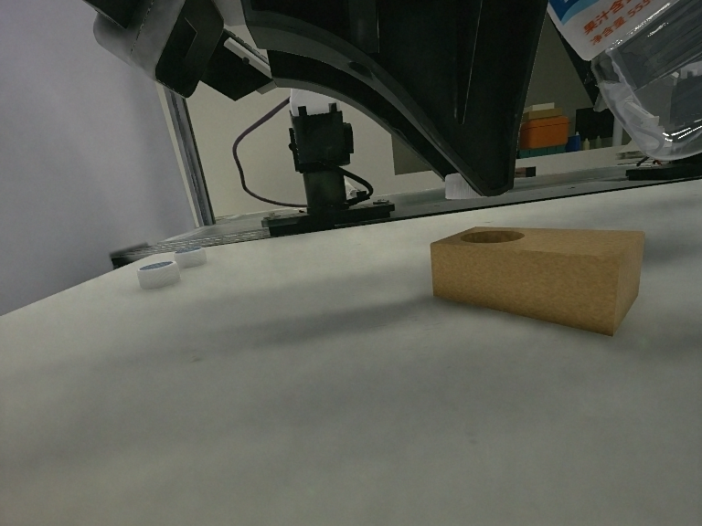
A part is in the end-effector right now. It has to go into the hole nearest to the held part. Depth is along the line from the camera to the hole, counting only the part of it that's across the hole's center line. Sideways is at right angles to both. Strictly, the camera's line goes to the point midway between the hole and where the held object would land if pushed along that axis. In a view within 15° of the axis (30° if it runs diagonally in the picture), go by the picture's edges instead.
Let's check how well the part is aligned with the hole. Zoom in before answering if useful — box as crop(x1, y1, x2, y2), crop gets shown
crop(400, 140, 570, 310)
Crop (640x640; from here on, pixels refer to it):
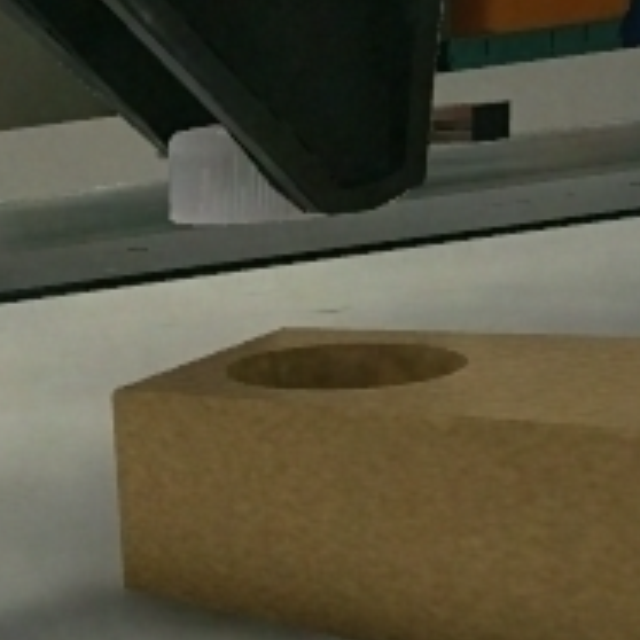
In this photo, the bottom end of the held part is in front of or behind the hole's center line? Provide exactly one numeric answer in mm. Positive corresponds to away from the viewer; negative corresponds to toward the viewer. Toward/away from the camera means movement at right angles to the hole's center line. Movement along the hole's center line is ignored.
7.3
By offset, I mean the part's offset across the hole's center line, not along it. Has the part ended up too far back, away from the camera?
Yes
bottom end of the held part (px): [281, 208]
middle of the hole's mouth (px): [341, 364]
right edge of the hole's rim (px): [468, 358]
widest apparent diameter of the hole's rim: 245 px
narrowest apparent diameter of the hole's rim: 46 px
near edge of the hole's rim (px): [344, 389]
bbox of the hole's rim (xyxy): [223, 342, 468, 390]
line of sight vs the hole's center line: 78.1°
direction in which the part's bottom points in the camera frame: [0.13, 0.95, 0.27]
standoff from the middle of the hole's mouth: 20.1 mm
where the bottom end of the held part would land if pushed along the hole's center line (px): [284, 356]
